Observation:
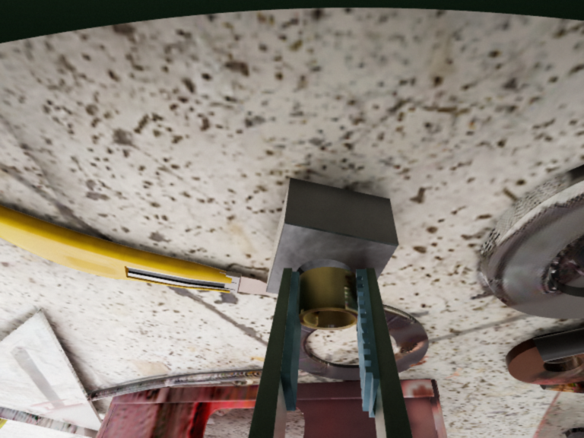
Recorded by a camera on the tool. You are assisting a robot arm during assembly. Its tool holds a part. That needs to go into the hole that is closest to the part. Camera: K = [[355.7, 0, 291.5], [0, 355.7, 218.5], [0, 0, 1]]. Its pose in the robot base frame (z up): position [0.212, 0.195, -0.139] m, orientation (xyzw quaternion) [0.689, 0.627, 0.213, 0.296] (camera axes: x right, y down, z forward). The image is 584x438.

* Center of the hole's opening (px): (325,278)
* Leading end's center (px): (328,280)
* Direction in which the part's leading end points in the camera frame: [0.05, -0.81, 0.58]
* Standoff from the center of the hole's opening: 8.8 mm
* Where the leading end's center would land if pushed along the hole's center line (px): (328,265)
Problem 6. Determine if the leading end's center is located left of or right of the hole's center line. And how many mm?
1.6 mm right
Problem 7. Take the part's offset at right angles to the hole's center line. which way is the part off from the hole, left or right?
right
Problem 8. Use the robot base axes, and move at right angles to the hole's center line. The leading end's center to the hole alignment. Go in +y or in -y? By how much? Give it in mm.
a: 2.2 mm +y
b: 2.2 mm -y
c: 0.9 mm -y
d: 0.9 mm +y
b
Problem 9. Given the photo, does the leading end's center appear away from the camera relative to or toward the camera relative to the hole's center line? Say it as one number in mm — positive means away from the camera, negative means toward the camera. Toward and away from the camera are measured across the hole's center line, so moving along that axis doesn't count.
-9.3
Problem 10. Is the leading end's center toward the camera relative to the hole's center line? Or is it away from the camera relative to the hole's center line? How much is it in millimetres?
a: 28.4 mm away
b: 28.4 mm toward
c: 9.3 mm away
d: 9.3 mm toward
d
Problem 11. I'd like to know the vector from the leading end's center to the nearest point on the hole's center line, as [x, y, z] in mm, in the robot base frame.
[9.2, -2.2, 0.0]
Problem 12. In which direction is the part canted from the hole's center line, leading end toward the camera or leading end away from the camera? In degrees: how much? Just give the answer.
11.7 degrees toward
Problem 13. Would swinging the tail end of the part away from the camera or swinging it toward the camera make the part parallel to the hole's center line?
Toward
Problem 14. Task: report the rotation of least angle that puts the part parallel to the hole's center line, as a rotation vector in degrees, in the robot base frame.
[0, -12, 0]
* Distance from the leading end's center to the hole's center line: 9.4 mm
